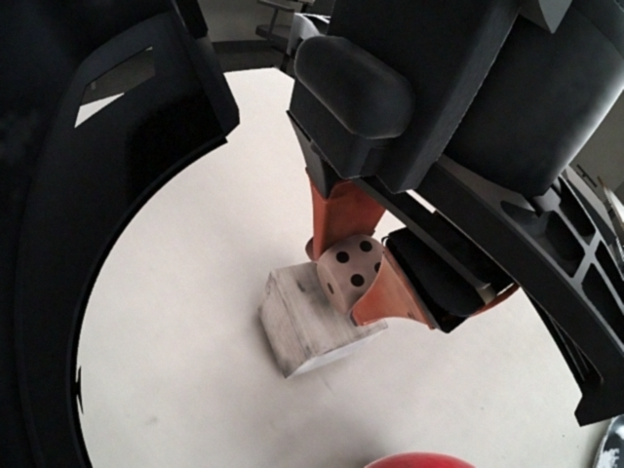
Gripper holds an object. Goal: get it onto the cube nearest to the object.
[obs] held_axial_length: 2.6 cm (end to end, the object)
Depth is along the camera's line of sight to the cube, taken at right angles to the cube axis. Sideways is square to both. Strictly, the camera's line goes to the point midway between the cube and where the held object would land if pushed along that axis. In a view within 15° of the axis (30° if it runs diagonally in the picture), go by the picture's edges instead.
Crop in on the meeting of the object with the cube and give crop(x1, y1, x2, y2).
crop(220, 190, 460, 430)
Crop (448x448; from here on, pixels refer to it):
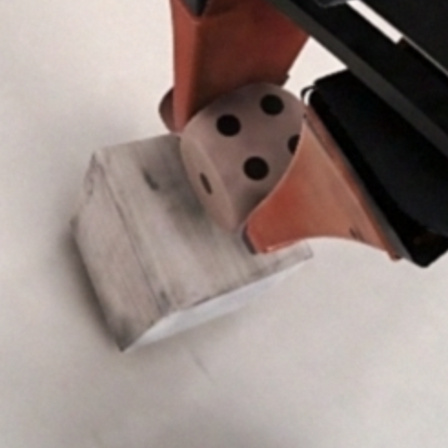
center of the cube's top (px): [207, 204]
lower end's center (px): [244, 180]
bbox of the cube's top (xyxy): [92, 115, 316, 317]
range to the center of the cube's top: 14.6 cm
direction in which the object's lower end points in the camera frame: [-0.05, 0.53, 0.84]
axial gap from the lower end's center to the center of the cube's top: 9.3 mm
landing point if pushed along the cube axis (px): [230, 197]

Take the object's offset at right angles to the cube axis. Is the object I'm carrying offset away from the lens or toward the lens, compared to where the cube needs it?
It's offset away from the lens.

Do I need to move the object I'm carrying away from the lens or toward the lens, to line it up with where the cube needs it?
I need to move it toward the lens.

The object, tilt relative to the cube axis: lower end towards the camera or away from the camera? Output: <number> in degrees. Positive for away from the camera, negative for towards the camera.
14

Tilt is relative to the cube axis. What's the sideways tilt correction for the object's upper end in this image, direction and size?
Right, 7°

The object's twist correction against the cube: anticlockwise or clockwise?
The twist correction is clockwise.

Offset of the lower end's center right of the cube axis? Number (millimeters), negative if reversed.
3.6
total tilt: 16°
